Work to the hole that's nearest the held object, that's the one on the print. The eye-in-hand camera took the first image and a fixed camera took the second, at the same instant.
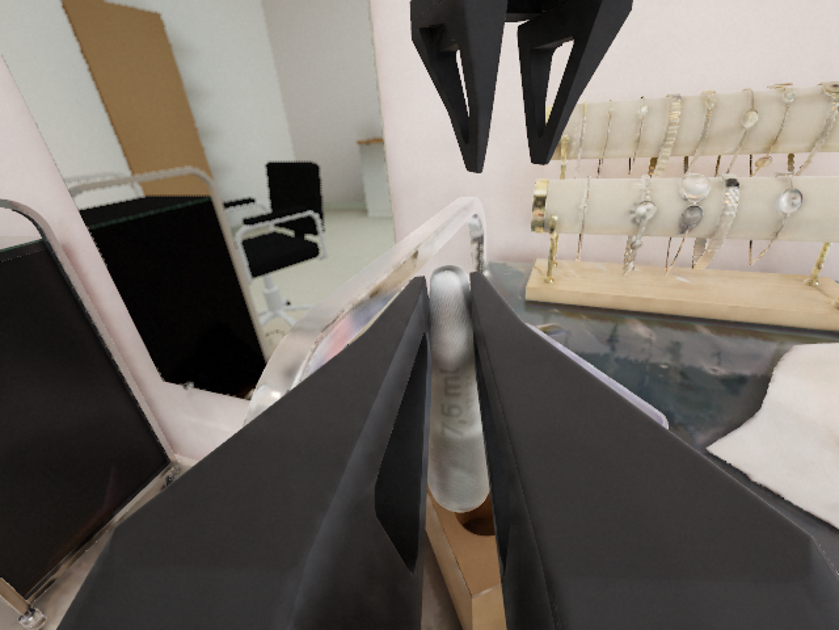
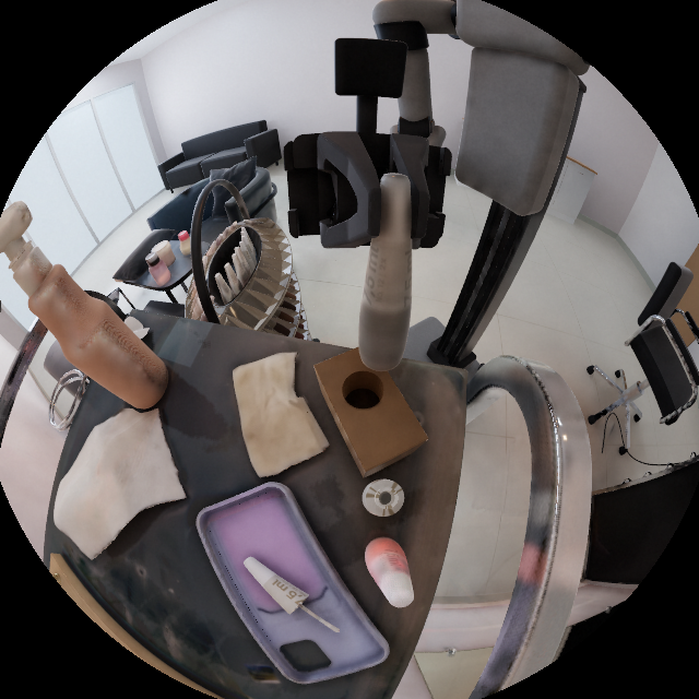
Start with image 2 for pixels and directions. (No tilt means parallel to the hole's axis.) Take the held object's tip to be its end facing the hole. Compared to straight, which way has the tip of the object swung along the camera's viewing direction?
Toward the camera

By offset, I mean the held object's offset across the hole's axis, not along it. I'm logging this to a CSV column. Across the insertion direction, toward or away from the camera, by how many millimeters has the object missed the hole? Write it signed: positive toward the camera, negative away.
-9.2

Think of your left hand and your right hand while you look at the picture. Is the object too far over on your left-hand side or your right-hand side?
It's too far over on the right-hand side.

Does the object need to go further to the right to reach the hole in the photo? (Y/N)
N
